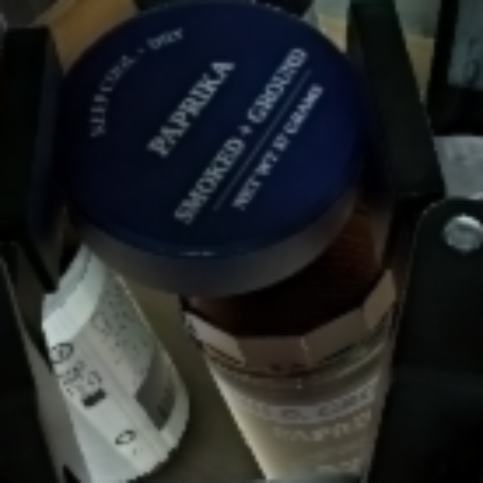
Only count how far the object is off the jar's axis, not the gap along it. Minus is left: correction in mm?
7.0 mm
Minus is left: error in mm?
-7.0 mm
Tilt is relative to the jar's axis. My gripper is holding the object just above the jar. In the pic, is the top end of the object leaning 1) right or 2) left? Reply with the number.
1
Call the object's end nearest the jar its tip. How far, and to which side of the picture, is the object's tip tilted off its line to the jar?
9° to the left
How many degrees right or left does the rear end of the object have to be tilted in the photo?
9° left.
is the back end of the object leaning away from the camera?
no
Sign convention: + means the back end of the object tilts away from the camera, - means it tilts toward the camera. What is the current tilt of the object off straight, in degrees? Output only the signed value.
-14
